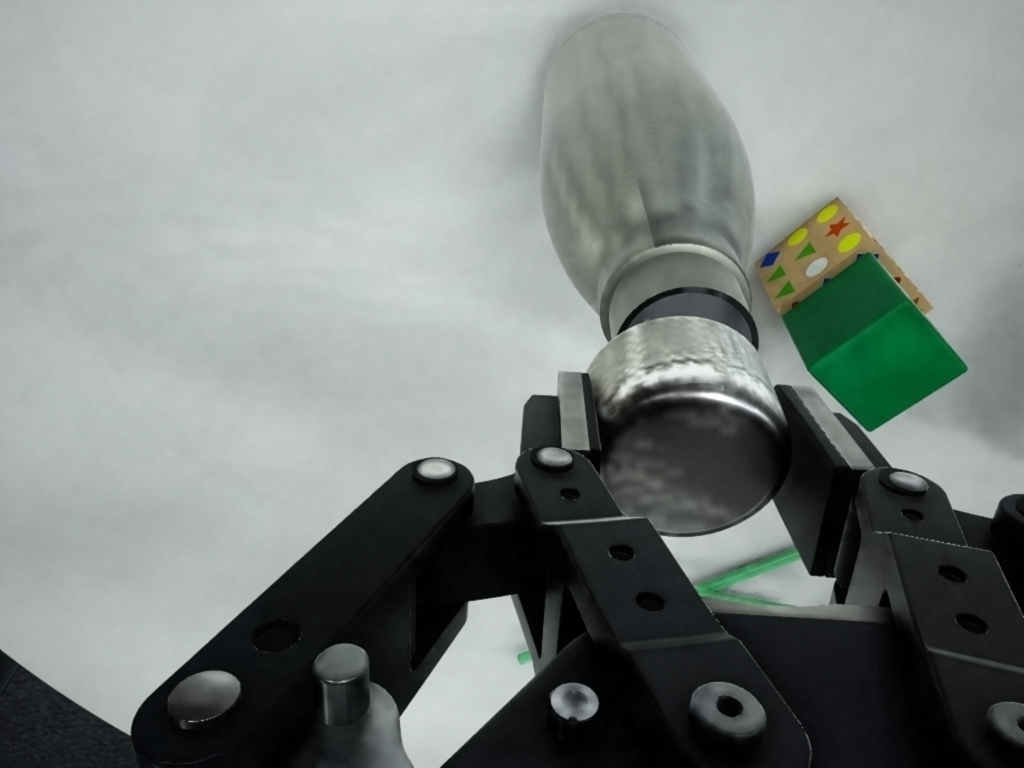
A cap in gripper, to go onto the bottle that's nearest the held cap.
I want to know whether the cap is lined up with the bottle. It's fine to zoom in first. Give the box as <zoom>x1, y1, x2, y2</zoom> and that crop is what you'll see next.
<zoom>500, 210, 800, 510</zoom>
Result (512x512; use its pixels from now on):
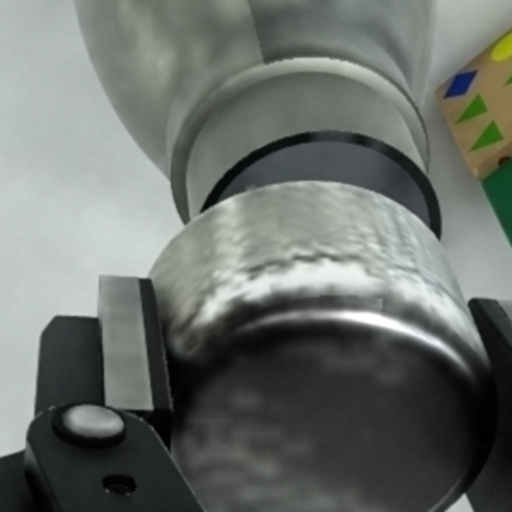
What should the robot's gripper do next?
Move the cap 4.9 mm right and 2.3 mm towards the camera. Then push it straight on.
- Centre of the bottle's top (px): (316, 240)
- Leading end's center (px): (293, 310)
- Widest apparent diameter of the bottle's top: 251 px
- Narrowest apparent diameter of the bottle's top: 204 px
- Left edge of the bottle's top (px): (195, 270)
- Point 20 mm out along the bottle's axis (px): (340, 328)
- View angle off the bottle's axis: 33 deg
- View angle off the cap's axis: 36 deg
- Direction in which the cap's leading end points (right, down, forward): [0.04, -0.57, 0.82]
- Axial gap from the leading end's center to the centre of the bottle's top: 10.8 mm
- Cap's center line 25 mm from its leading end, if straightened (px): (321, 437)
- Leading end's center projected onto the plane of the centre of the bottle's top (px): (283, 264)
